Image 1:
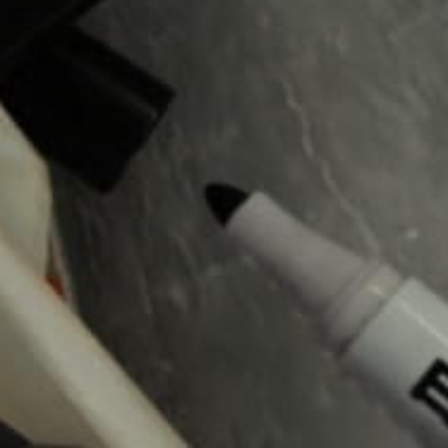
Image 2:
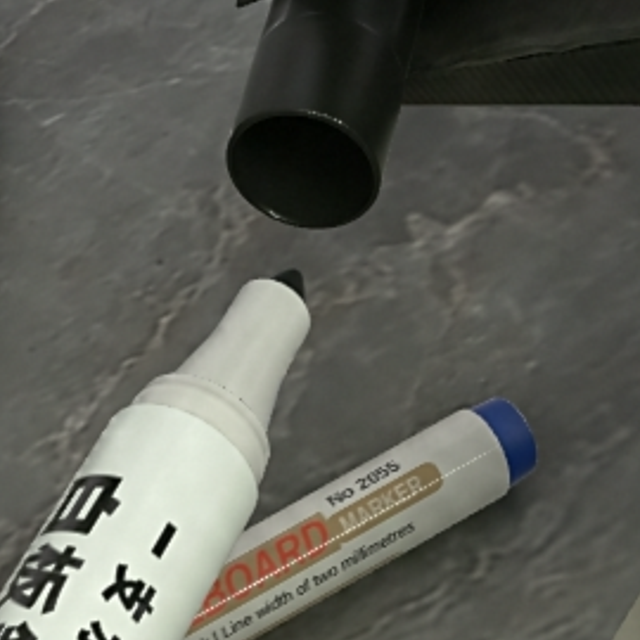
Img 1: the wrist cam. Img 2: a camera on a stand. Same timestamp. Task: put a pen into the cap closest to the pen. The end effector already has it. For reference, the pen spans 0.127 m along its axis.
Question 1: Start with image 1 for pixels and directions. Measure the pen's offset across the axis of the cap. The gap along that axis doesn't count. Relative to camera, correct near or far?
Near

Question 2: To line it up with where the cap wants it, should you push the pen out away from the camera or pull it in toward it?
Pull in

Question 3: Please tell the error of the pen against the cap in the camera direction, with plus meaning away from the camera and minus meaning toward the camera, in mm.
+3.0 mm

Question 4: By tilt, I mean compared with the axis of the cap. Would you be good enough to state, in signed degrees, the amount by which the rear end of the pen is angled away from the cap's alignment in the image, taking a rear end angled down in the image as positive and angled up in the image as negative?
+6°

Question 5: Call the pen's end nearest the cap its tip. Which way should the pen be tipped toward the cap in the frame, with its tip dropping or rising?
dropping

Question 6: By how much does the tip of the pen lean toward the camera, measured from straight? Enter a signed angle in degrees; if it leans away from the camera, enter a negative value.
-13°

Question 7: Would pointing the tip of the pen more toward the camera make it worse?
No
